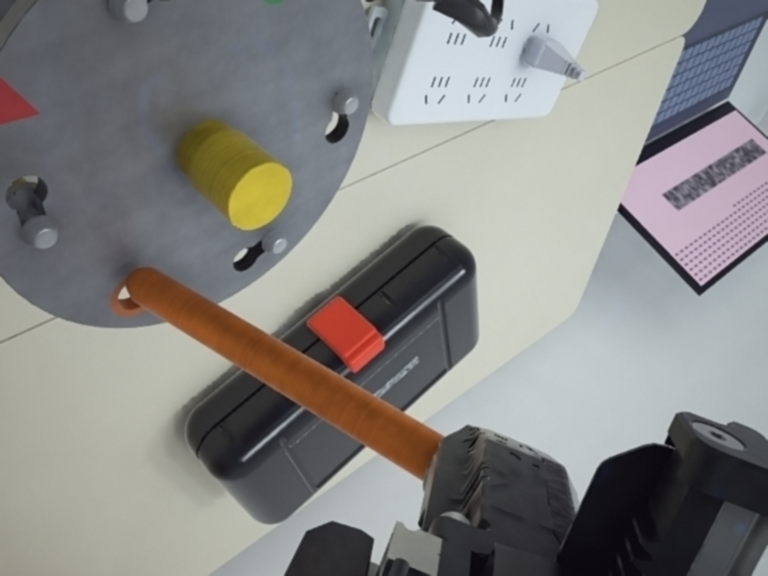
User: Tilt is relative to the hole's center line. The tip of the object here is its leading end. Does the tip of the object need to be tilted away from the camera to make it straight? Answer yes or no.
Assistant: no
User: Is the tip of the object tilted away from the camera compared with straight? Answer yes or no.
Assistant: yes
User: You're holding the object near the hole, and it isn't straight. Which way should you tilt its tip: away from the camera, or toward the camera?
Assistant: toward
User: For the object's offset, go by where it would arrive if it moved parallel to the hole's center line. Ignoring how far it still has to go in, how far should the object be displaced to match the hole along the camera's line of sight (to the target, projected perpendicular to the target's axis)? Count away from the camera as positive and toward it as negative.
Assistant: +9.9 mm
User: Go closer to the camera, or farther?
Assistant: Farther.
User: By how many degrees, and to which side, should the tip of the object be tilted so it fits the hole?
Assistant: 13° to the right
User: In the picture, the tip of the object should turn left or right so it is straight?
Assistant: right
